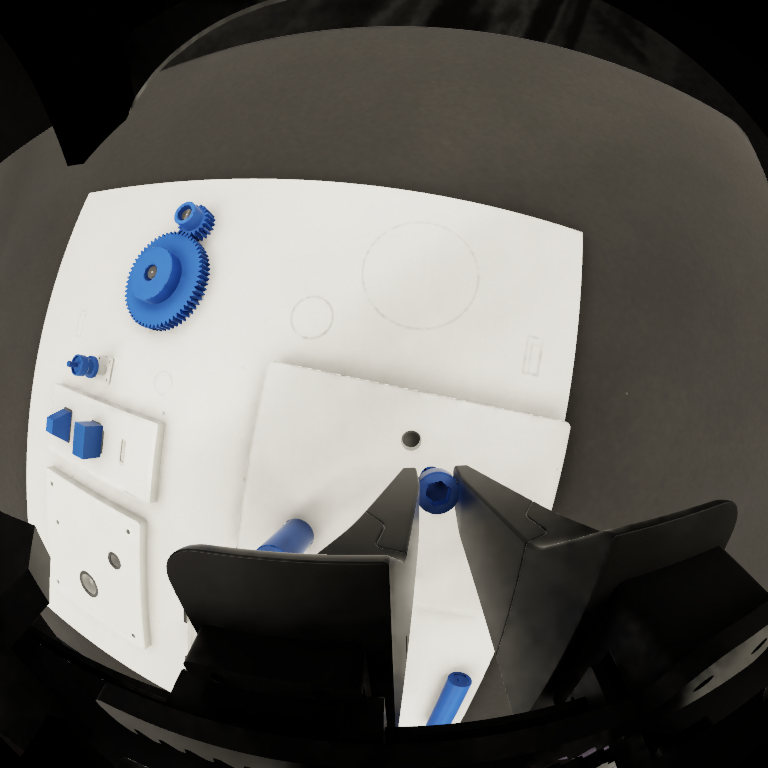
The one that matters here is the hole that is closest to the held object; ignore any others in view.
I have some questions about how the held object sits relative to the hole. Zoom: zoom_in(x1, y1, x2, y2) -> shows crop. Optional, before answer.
zoom_in(370, 420, 480, 530)
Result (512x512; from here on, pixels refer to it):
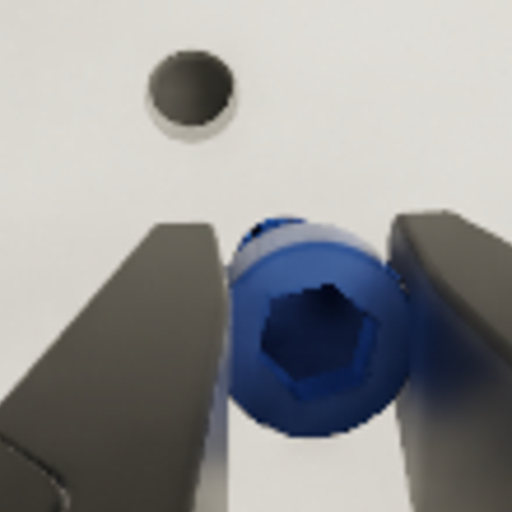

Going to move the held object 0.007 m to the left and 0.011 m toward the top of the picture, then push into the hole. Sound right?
Yes. It's already straight, so go ahead.
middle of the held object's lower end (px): (282, 265)
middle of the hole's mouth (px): (191, 96)
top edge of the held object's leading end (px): (283, 214)
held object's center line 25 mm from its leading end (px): (310, 329)
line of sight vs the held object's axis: 10°
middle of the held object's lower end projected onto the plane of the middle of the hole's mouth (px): (262, 202)
